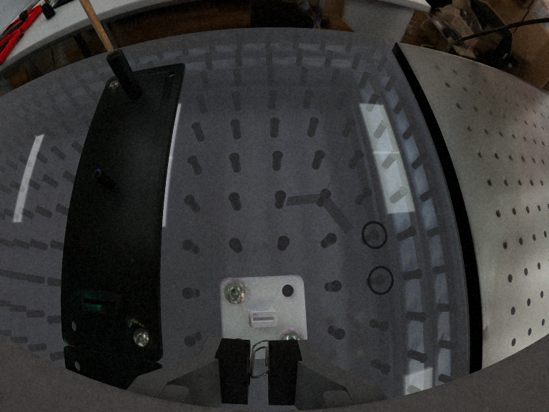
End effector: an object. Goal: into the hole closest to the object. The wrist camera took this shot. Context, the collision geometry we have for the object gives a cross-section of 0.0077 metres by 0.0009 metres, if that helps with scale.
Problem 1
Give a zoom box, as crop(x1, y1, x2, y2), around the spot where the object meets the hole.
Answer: crop(200, 290, 300, 390)
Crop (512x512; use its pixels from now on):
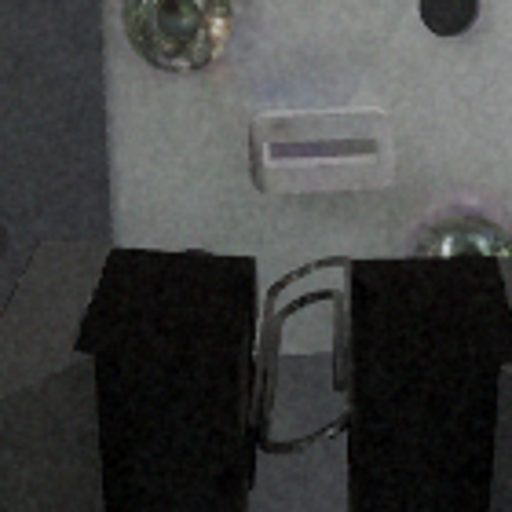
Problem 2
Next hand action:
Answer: Tilt the object's tail end 7° toward the top of the picture, pivoting on its leading end. Turn it 21° clockwise, as seen from its tail end. Move the object 1 mm to the right and 9 mm toward the top of the picture. Then slide it straight in.
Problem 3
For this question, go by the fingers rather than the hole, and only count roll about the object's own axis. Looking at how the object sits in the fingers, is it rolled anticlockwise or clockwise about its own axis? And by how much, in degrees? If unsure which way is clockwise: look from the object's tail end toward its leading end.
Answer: 25° anticlockwise
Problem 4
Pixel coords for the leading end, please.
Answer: (311, 265)
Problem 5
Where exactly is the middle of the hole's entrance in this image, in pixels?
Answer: (321, 153)
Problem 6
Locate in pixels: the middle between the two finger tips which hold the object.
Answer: (304, 333)
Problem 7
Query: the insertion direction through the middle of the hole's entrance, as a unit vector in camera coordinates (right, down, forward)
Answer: [-0.03, 0.32, 0.95]
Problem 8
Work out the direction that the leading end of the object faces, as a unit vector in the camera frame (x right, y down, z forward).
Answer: [-0.03, 0.20, 0.98]
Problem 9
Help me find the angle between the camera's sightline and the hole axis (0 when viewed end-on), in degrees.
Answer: 7
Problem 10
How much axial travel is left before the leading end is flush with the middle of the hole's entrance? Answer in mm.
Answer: Unclear when looking along the axis: probably 0 to 11 mm. A side view would help.
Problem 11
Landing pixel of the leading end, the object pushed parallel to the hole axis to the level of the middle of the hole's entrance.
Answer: (312, 252)
